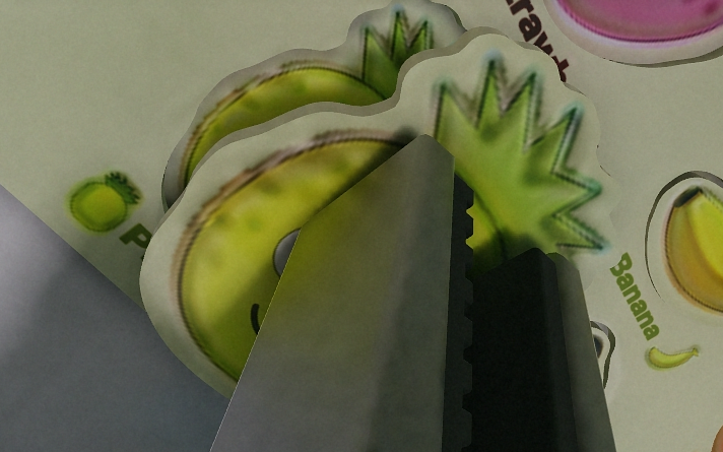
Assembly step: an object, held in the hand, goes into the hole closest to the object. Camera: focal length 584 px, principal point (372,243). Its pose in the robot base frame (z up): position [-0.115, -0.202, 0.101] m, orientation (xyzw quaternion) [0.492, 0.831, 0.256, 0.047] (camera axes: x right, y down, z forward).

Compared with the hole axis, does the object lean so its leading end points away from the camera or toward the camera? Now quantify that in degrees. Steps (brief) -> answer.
Leading end at (383,255)
10 mm back along its center line: (392,301)
If it were straight, that would be at (398,295)
The difference has a component of 3.6 px away from the camera
At about 6.81 px/mm, that's 3.6 / 6.81 = 0.5 mm
Its tail end leans asin(0.5 / 10) = 3° that way, so its leading end points toward the camera
Answer: 3° toward

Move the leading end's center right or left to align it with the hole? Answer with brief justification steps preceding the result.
Leading end at (383,255), hole at (349,179)
Gap along the axis ≈ 28.8 mm
Pushed straight in, it lands at (352,175)
Its miss has a component of 3.7 px right
Scale that way ≈ 5.65 px/mm
Offset = 3.7 / 5.65 = 0.7 mm
Answer: Left

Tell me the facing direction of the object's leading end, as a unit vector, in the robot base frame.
[-0.11, 0.02, -0.99]

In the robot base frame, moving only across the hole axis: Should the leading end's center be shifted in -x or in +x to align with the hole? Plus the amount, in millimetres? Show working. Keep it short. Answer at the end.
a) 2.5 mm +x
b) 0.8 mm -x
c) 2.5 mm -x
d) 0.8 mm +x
Move right ≈ -0.6 mm, along [-0.76, 0.65, 0.00]
Move away from the camera ≈ 0.5 mm, along [0.65, 0.76, 0.00]
x: -0.6 × -0.76 + 0.5 × 0.65 = 0.8 mm
Answer: d

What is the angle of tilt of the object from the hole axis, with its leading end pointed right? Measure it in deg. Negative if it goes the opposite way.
6

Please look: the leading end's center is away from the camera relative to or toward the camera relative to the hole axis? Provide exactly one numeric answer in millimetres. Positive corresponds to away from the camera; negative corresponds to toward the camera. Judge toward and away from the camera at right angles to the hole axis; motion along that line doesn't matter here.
-0.5
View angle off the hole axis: 23°
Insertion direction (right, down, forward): [-0.17, -0.47, 0.86]
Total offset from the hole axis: 0.8 mm
